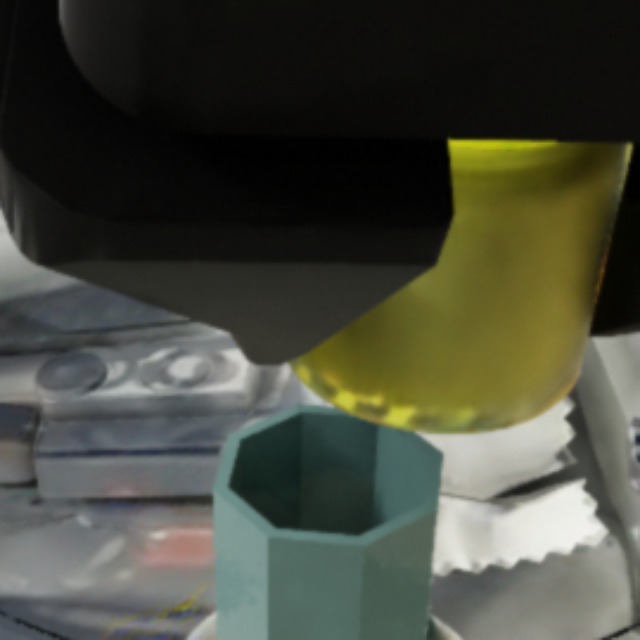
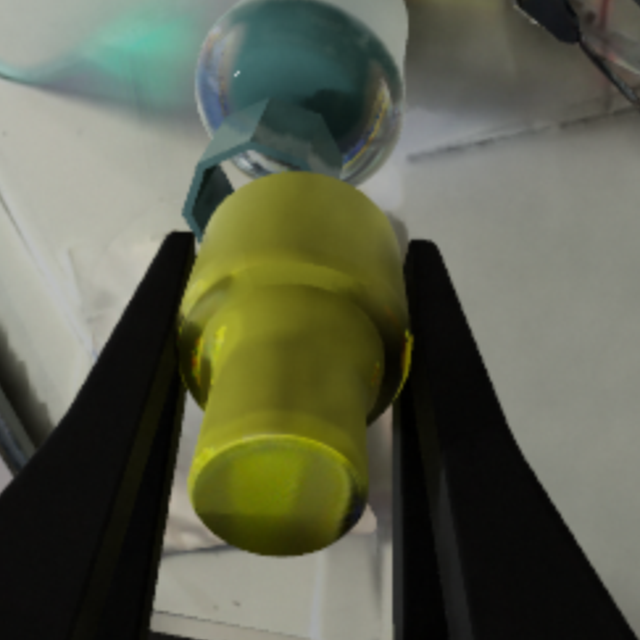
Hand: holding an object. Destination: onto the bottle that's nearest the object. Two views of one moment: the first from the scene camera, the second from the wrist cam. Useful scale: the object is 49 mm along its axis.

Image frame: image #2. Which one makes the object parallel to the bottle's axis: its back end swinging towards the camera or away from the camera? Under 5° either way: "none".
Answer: none

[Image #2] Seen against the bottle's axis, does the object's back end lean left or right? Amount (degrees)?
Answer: 4° right
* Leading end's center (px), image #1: [425, 351]
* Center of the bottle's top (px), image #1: [329, 470]
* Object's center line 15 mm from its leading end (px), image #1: [448, 204]
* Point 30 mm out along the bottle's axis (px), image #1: [339, 197]
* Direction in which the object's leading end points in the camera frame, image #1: [-0.03, 0.75, 0.66]
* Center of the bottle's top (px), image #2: [256, 212]
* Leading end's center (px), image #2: [300, 263]
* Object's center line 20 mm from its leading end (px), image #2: [292, 338]
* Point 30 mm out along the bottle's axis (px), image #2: [218, 310]
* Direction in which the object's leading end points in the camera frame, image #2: [0.04, -0.34, 0.94]
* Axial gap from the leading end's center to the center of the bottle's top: 13.9 mm
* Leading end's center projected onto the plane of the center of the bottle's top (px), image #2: [311, 222]
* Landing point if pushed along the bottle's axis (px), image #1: [415, 469]
